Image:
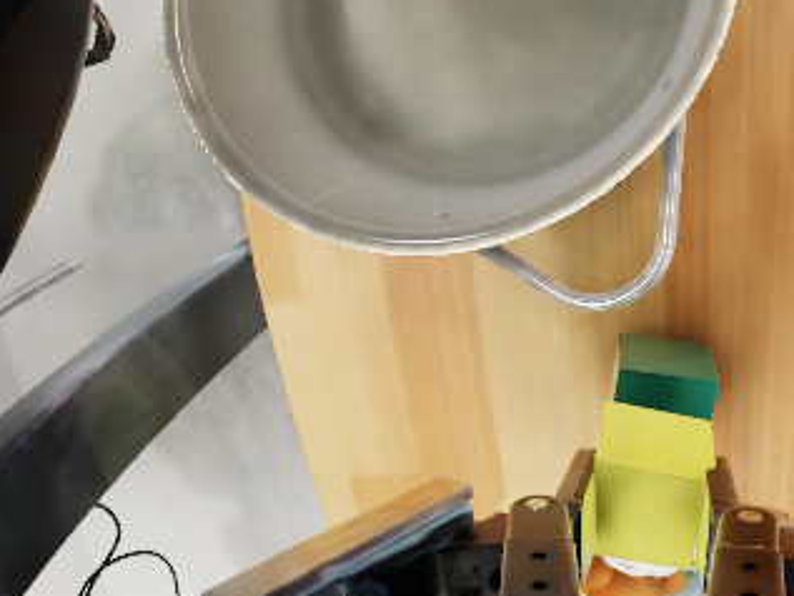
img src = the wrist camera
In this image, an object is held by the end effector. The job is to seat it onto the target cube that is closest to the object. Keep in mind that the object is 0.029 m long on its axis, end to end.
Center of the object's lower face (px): (647, 454)
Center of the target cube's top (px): (661, 420)
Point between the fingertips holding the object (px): (650, 481)
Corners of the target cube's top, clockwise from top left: (618, 368), (721, 383), (700, 469), (604, 457)
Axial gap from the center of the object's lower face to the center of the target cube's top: 14 mm
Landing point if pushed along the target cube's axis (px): (646, 429)
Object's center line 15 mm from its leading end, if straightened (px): (649, 484)
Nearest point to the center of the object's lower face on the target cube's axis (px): (663, 445)
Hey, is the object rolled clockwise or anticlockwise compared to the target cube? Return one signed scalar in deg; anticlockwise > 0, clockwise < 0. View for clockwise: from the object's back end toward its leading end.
-2
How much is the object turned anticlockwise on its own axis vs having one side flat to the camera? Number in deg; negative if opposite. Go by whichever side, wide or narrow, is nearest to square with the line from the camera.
-9
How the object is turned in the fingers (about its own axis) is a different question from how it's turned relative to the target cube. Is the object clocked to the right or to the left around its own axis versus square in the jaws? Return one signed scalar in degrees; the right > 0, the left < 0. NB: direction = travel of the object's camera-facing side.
9
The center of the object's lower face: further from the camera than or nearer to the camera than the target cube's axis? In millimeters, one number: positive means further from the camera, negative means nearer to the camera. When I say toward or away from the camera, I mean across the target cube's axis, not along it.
2
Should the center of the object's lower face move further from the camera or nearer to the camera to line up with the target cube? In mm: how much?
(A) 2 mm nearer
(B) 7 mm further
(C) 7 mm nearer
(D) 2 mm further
A
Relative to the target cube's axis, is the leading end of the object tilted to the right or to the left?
Right
